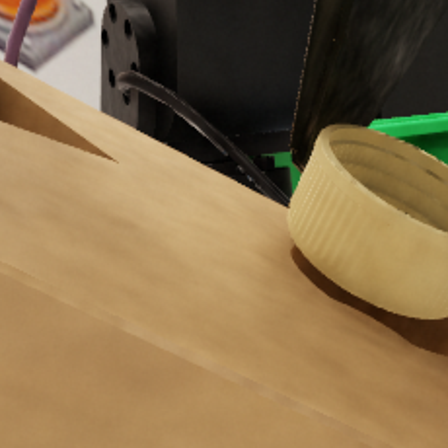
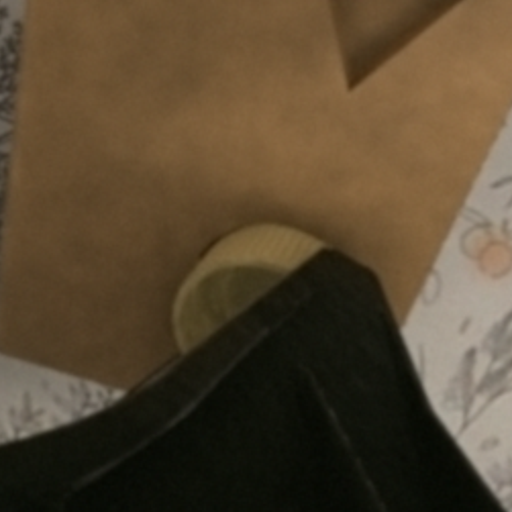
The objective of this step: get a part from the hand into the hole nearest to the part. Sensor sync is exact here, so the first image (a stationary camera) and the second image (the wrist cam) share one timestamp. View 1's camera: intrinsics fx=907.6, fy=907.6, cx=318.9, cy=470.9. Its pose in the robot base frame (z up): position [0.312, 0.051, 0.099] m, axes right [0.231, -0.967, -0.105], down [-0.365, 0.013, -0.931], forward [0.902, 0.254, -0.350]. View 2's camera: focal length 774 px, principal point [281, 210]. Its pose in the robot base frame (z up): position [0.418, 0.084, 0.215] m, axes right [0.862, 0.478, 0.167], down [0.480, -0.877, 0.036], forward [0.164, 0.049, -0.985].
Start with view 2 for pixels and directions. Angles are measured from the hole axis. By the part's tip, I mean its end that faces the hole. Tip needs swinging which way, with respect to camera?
Toward the camera.
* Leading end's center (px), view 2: [281, 294]
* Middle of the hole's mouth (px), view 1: [385, 298]
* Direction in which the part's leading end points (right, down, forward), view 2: [0.28, -0.44, 0.85]
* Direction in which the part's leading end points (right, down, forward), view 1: [-0.42, 0.70, 0.58]
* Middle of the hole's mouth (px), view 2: [274, 296]
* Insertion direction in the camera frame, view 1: [-0.45, 0.78, 0.43]

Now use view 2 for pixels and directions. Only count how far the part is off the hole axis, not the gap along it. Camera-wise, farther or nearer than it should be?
Nearer

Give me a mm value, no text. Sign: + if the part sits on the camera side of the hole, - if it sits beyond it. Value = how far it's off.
4.1
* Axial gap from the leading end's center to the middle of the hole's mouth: 4.0 mm
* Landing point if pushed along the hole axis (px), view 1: [361, 285]

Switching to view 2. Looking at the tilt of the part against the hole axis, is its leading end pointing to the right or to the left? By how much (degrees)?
Right, 10°
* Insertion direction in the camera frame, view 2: [0.13, -0.52, 0.84]
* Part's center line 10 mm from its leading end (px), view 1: [405, 203]
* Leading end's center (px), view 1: [373, 261]
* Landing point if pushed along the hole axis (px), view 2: [284, 281]
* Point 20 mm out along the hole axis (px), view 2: [258, 371]

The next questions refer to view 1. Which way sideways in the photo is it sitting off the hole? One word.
left

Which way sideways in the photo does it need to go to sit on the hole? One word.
right
